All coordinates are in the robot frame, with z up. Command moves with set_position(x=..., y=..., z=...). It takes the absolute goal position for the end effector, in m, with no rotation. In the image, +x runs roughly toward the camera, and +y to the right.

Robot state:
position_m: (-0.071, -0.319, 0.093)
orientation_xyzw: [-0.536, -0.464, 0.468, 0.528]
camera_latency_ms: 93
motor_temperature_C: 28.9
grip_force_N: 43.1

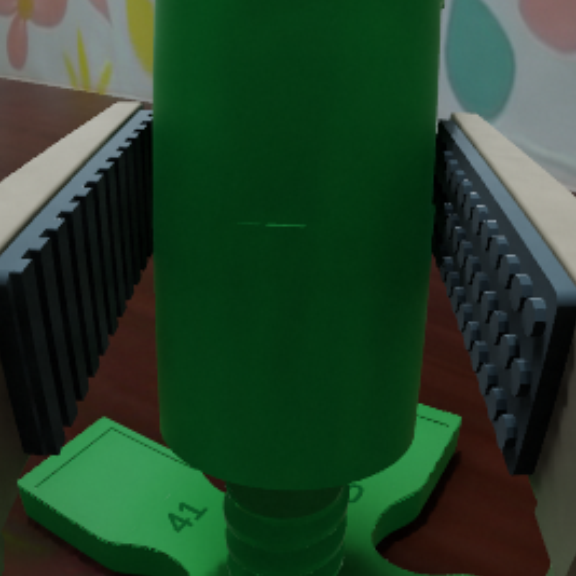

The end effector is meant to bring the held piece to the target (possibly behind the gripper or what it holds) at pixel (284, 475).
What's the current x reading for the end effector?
-0.071
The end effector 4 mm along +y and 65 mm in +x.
set_position(x=-0.006, y=-0.315, z=0.093)
